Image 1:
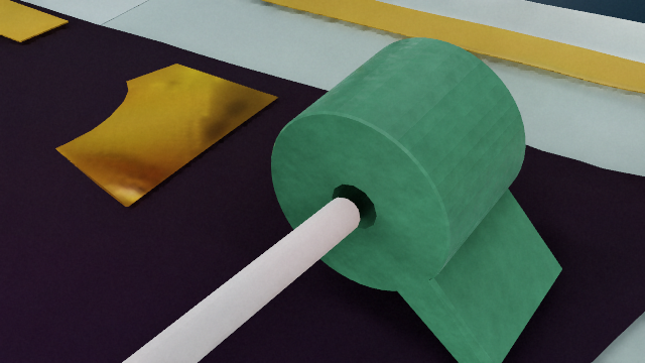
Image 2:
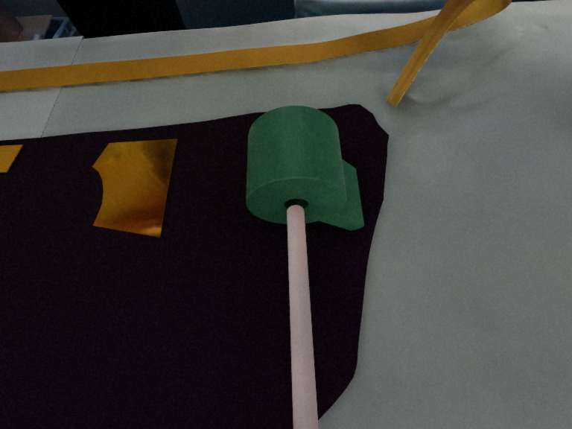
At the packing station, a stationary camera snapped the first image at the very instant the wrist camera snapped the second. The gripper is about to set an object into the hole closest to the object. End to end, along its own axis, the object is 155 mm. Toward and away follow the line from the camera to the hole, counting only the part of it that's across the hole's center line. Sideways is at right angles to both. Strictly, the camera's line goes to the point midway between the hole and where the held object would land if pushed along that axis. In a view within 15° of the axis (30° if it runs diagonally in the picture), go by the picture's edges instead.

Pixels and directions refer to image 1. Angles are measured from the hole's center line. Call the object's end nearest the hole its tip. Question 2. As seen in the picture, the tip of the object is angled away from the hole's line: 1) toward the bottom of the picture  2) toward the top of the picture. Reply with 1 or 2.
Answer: 1
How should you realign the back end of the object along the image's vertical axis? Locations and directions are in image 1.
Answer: Tilt it down
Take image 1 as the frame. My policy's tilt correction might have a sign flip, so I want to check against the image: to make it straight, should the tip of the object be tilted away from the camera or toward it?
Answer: The tip should be tilted toward the camera.
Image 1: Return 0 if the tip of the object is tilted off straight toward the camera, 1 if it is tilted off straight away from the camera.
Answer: 1
